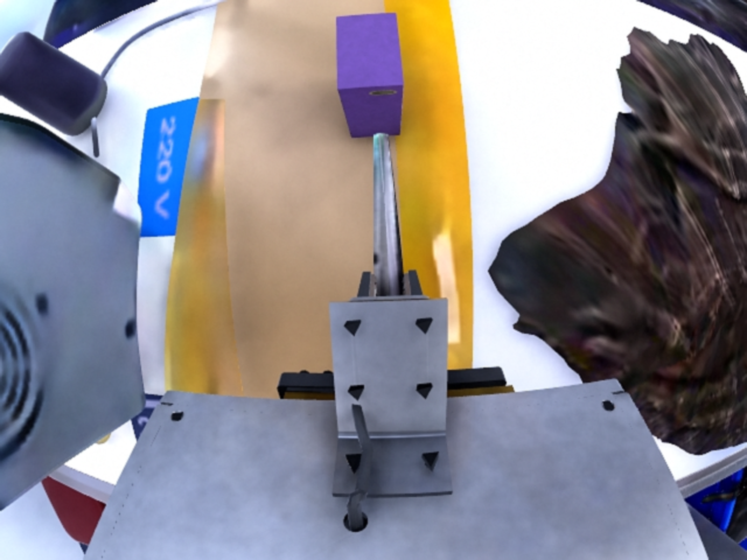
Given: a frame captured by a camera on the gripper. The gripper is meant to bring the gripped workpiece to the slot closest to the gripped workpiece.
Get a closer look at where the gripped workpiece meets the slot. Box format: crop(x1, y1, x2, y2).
crop(290, 60, 470, 240)
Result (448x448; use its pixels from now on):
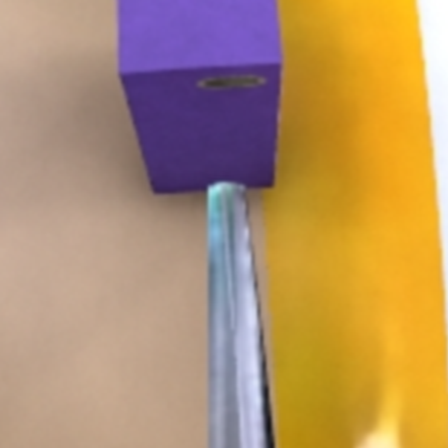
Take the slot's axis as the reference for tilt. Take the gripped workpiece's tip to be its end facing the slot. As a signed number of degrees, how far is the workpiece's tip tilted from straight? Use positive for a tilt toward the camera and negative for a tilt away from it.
+5°
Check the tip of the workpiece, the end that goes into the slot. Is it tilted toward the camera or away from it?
Toward the camera
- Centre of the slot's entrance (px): (231, 82)
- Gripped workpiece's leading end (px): (226, 183)
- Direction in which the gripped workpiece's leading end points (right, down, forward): [-0.05, -0.99, -0.09]
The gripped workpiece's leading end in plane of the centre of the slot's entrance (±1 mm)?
No
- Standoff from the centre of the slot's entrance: 25 mm
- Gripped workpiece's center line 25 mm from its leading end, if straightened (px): (232, 294)
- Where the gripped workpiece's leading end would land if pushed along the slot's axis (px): (219, 83)
